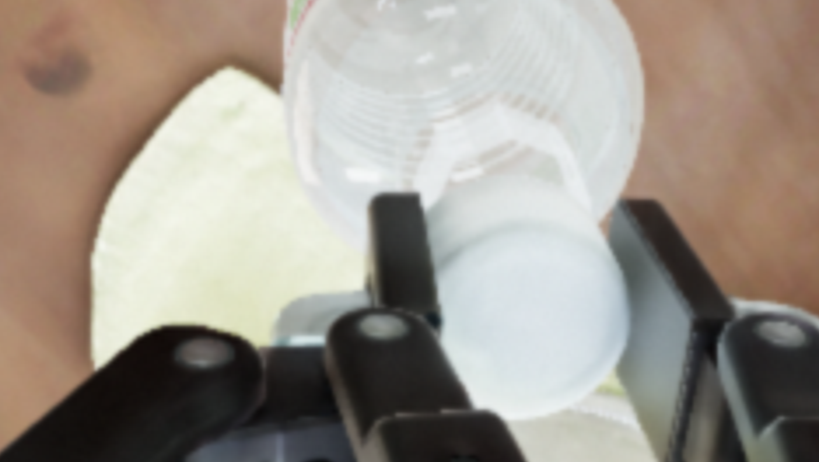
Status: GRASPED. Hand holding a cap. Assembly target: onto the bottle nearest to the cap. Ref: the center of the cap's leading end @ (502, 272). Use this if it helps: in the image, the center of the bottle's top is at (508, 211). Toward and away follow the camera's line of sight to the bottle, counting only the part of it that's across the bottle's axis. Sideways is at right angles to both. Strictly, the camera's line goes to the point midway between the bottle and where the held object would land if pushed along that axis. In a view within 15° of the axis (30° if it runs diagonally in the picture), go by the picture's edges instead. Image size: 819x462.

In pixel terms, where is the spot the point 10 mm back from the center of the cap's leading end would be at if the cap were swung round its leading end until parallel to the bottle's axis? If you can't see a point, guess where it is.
(513, 303)
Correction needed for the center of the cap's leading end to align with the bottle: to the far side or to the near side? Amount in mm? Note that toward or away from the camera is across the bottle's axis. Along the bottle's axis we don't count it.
Near side, 7.3 mm
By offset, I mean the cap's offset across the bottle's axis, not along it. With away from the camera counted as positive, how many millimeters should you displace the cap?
-7.3 mm
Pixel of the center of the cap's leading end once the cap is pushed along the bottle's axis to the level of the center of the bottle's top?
(499, 264)
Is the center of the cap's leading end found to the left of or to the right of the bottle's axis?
Left
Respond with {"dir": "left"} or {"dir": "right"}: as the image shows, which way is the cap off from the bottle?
{"dir": "left"}
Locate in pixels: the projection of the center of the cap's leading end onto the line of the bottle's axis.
(511, 218)
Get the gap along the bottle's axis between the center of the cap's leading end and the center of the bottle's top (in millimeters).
2.8 mm
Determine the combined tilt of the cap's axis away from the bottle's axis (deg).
0°
